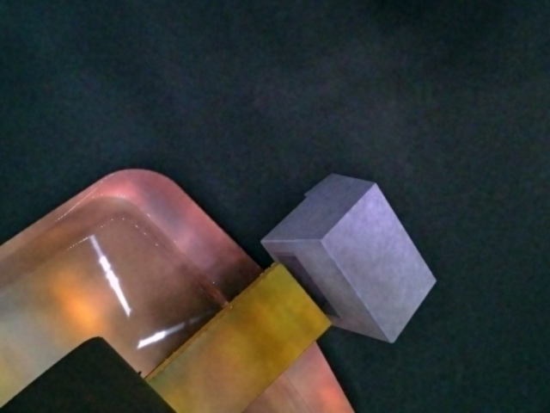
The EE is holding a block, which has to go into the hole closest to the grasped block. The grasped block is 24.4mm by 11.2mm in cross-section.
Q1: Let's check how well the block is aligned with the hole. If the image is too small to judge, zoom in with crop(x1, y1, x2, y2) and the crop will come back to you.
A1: crop(160, 170, 400, 410)
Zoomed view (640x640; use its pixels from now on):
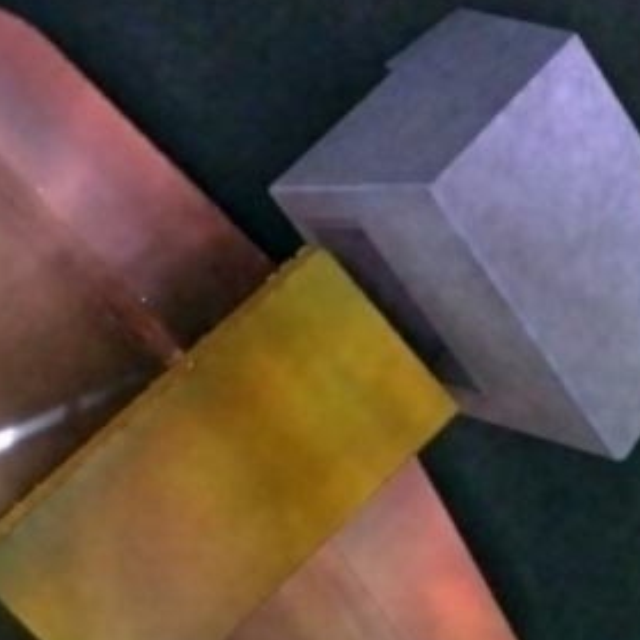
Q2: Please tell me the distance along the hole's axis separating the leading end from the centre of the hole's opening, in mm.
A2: 3
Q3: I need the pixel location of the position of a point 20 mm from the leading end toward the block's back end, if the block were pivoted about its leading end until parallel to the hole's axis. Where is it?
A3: [265, 450]
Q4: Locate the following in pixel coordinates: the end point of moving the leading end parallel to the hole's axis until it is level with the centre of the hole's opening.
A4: [397, 303]
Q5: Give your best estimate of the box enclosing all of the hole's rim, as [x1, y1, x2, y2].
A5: [308, 226, 480, 393]
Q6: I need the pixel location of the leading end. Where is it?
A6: [380, 322]
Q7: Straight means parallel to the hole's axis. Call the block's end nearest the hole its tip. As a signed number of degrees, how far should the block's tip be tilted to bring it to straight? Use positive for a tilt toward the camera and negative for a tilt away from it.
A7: -12.8°
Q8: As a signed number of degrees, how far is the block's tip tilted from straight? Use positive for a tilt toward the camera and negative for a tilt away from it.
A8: +12.8°
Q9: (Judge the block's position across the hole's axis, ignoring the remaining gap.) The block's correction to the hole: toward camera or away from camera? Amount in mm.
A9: Away from camera, 2 mm.
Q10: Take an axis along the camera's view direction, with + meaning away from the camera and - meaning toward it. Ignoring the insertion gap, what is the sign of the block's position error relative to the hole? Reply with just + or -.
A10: -
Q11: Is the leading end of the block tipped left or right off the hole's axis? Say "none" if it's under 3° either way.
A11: Right
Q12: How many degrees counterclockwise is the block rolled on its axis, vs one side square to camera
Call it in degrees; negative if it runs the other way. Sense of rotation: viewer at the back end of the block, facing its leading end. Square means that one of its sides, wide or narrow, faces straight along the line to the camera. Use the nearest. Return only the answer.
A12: -13.6
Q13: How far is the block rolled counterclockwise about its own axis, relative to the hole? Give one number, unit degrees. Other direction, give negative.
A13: 13.3
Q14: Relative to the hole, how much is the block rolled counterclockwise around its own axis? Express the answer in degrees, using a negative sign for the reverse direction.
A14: 13.3
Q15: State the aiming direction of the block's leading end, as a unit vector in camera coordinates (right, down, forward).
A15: [0.75, -0.63, 0.21]
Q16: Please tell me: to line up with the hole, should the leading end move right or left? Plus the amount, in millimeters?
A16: 0 mm
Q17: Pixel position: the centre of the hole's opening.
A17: [392, 308]
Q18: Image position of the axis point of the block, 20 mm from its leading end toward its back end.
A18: [253, 441]
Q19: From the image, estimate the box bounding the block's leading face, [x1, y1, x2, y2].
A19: [306, 243, 462, 409]
